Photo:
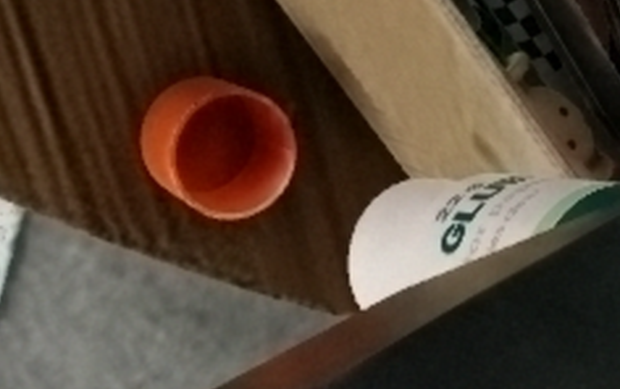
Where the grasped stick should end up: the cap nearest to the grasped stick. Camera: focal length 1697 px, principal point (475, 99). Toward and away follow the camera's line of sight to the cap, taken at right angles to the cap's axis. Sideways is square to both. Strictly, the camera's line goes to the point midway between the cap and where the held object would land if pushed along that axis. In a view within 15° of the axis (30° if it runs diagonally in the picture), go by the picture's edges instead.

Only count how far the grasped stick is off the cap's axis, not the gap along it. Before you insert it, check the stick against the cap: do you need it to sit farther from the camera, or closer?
Farther
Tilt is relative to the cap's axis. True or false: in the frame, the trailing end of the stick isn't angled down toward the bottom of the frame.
True
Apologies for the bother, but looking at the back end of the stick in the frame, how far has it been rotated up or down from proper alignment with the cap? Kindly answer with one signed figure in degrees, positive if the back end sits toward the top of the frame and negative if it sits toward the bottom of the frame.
+8°
